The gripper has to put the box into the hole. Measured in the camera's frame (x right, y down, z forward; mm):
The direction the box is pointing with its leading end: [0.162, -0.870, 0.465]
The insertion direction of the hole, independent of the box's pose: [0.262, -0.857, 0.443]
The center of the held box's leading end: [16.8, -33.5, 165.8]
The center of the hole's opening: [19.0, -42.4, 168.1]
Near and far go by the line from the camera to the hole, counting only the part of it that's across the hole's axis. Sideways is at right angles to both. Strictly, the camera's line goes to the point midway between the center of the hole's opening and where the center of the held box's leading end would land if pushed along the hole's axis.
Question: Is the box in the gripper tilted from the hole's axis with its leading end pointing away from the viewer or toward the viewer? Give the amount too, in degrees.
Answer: 1 degree away
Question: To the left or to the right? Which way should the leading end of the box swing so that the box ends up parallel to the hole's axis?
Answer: right
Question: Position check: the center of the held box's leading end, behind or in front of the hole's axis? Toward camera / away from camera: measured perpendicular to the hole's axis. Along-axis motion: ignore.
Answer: behind
